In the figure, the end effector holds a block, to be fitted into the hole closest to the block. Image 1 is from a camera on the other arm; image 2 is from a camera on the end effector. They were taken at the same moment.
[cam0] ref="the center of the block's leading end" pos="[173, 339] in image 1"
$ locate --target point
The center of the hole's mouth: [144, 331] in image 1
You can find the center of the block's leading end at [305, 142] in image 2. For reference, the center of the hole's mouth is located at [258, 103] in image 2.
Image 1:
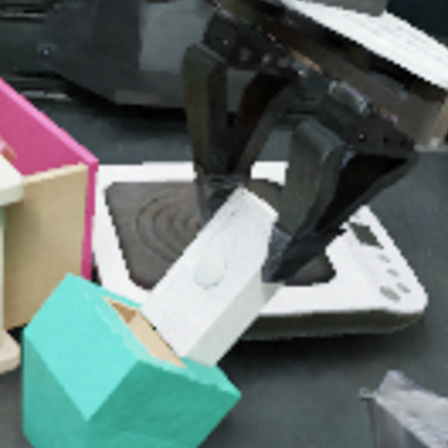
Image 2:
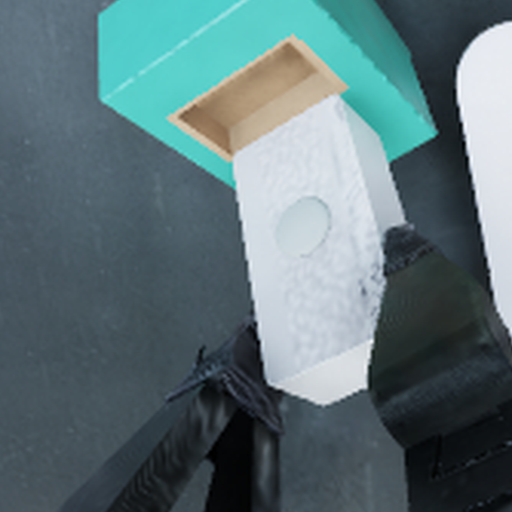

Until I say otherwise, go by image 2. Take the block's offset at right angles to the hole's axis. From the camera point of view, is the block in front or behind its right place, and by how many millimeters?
Behind, 17.2 mm
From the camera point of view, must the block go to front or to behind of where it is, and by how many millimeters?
To front, 17.2 mm
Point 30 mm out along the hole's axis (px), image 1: [189, 278]
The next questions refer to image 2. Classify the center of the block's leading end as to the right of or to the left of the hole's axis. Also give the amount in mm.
Right, 10.2 mm
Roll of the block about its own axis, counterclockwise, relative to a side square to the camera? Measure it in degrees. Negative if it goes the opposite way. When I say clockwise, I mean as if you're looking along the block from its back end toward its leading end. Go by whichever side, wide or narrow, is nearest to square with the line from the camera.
26
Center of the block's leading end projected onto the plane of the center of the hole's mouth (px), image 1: [171, 341]
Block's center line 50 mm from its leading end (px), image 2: [340, 294]
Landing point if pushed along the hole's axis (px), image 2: [304, 138]
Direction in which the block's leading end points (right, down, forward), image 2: [-0.22, -0.81, 0.55]
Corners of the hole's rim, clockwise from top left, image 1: [106, 299], [138, 312], [183, 364], [151, 353]
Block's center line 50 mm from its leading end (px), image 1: [247, 252]
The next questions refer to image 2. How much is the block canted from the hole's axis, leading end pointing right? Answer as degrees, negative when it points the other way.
0
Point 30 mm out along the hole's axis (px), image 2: [275, 191]
